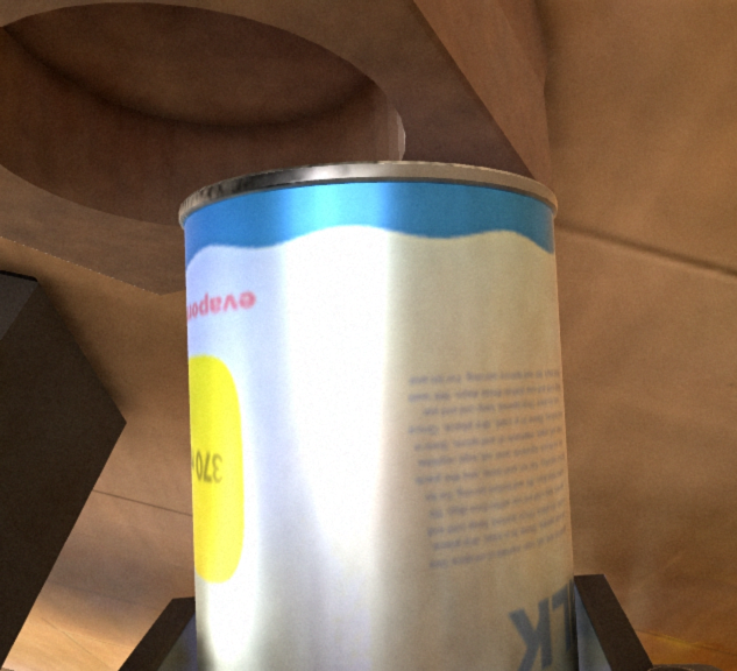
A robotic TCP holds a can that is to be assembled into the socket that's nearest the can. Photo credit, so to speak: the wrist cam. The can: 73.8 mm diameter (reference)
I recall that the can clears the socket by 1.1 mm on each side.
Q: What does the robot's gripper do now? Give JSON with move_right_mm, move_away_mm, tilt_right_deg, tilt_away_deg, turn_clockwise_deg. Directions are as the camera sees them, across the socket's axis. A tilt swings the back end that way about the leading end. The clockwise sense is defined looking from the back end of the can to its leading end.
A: {"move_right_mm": -32.9, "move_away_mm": -9.7, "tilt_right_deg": -2, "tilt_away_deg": -12, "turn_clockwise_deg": 0}
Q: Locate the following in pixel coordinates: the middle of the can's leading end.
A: (372,213)
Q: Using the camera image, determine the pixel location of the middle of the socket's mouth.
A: (198,146)
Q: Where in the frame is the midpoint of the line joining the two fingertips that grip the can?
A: (395,612)
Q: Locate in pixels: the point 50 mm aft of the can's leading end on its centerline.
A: (383,461)
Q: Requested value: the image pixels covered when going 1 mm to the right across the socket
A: 5.7
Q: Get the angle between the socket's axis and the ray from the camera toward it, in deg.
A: 61.0°
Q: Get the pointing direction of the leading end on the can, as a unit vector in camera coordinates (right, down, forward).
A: [-0.05, -1.00, 0.05]
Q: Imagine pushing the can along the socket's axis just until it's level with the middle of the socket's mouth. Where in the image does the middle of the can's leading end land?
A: (371,178)
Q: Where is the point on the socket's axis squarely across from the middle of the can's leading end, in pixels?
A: (197,185)
